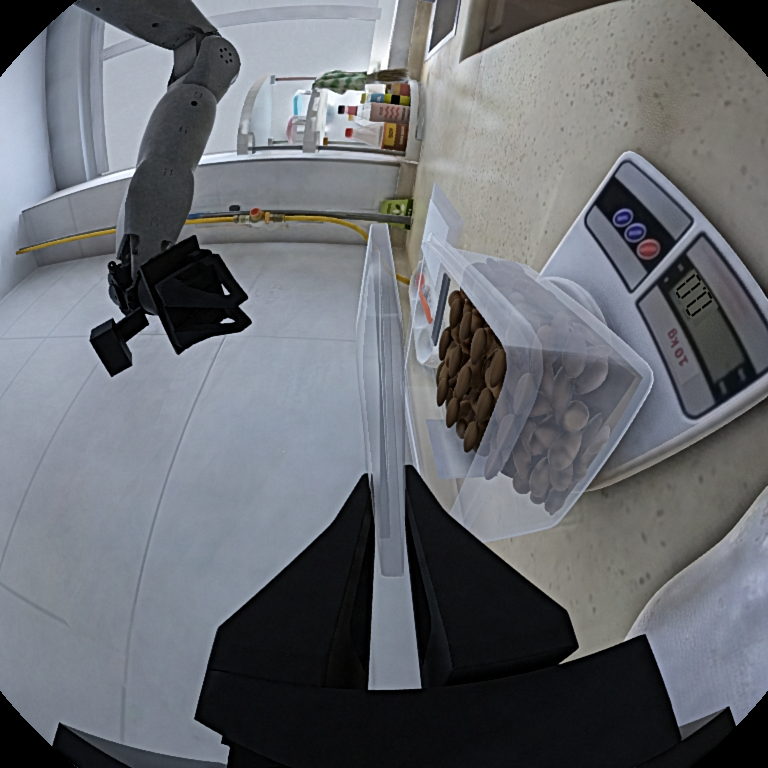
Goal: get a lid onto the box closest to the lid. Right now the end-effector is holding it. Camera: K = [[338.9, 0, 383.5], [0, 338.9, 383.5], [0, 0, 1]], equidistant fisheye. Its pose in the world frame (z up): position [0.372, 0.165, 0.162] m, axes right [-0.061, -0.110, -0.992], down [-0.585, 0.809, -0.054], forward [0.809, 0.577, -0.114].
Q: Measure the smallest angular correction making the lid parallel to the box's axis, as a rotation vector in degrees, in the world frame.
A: [9, -3, 0]

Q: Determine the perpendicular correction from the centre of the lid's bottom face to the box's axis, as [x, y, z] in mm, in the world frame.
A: [11.6, 7.8, 0.0]

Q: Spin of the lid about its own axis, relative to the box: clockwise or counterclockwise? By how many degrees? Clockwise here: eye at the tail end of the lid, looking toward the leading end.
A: 0 degrees

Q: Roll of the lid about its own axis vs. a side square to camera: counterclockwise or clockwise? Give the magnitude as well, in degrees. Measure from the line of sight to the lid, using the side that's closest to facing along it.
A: clockwise, 34 degrees

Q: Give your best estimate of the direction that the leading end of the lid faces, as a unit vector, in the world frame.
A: [-0.05, -0.15, -0.99]

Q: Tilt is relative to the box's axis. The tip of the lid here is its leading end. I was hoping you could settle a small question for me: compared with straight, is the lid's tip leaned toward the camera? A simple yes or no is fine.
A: Yes

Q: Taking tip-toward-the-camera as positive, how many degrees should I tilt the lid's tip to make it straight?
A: -7 degrees

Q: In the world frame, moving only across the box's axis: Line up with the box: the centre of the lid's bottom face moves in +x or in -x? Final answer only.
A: +x

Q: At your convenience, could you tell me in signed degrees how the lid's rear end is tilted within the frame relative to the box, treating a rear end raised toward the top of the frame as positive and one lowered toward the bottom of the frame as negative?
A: -6°

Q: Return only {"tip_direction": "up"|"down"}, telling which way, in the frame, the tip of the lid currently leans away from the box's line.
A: {"tip_direction": "up"}

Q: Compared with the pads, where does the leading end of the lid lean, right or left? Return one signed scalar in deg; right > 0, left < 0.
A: 90

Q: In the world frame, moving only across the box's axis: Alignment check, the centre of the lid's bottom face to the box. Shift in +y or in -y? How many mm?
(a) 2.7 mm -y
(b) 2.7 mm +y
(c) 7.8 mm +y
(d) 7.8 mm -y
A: c

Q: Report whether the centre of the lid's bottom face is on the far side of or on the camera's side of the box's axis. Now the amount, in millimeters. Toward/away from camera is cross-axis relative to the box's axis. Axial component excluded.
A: Hard to tell from this view: somewhere between 20.0 mm to the camera's side and 10.0 mm to the camera's side. I'd look again from closer, or from another side.
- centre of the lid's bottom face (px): [395, 372]
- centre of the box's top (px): [429, 375]
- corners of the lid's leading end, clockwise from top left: [386, 220], [404, 335], [403, 583], [392, 381]
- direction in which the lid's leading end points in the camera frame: [1.00, -0.04, -0.01]
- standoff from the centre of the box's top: 21.1 mm
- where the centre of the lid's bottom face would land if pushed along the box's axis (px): [435, 375]
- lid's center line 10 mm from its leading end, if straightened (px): [375, 371]
